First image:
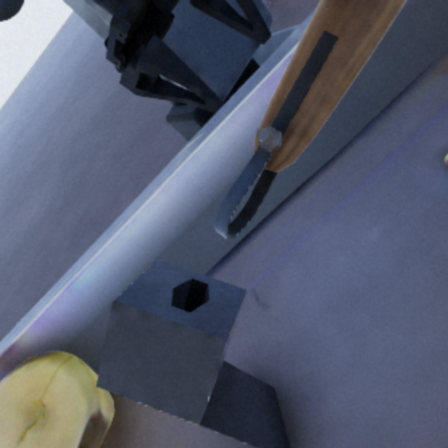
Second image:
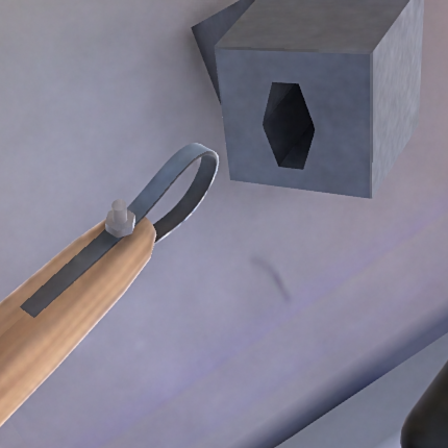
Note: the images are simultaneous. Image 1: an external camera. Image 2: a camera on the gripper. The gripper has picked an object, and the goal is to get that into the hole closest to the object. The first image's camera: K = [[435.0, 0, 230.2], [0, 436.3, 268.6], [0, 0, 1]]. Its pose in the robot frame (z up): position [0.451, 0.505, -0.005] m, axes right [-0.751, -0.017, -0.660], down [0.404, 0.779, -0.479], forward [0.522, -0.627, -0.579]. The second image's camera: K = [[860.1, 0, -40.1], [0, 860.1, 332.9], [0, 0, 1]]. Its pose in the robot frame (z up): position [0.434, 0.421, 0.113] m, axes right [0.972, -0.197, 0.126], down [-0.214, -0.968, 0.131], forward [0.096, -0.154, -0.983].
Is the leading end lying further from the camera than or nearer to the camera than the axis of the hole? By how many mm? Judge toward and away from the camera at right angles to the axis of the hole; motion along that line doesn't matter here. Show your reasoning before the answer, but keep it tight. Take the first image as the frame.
The first image: leading end at (223, 235), hole at (191, 294)
The second image: leading end at (211, 158), hole at (288, 127)
Let g be the gap along the axis, d the offset away from the first image's camera, and s the offset to the right in the first image
s ≈ 5.0 mm
In the first image it looks 18.9 mm out along the axis: 0.89 g + 0.46 d - 0.01 s = 18.9
In the second image it looks -9.3 mm across the axis (right is positive): 0.67 d - 0.74 s = -9.3
Solving: g = 25.6 mm, d = -8.4 mm
Answer: nearer, 8.4 mm

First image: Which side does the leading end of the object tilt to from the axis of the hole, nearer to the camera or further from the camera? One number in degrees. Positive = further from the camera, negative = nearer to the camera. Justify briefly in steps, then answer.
If it were straight, the object would be seen about 71° from end-on
It's seen about 77° from end-on
Its tail end leans 77 - 71 = 6° further from the camera, so its leading end points nearer to the camera
Answer: -6

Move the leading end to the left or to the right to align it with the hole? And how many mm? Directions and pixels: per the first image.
left, 5.0 mm

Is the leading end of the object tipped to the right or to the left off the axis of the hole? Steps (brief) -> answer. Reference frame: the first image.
Leading end at (223, 235)
50 mm back along its center line: (318, 75)
If it were straight, that would be at (276, 52)
The difference has a component of 48.3 px to the right
At about 3.9 px/mm, that's 48.3 / 3.9 = 12.4 mm
Its tail end leans asin(12.4 / 50) = 14° that way, so its leading end points to the left
Answer: left

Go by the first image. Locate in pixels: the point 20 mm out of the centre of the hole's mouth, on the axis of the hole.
(205, 239)

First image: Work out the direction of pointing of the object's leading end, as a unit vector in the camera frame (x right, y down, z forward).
[-0.50, 0.82, 0.28]

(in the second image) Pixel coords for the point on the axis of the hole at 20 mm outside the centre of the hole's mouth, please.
(251, 175)

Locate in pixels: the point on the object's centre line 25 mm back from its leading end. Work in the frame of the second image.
(137, 229)

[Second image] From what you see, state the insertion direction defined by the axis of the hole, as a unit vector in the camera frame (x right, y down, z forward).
[0.59, -0.66, 0.47]

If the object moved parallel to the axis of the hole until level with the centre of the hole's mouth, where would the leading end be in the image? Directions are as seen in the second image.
(261, 96)

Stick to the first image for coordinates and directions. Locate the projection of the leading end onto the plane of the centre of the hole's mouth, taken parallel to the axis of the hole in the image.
(202, 310)

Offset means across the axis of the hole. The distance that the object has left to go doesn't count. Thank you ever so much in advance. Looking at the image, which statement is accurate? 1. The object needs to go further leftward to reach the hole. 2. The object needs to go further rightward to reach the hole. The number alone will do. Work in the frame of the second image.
2
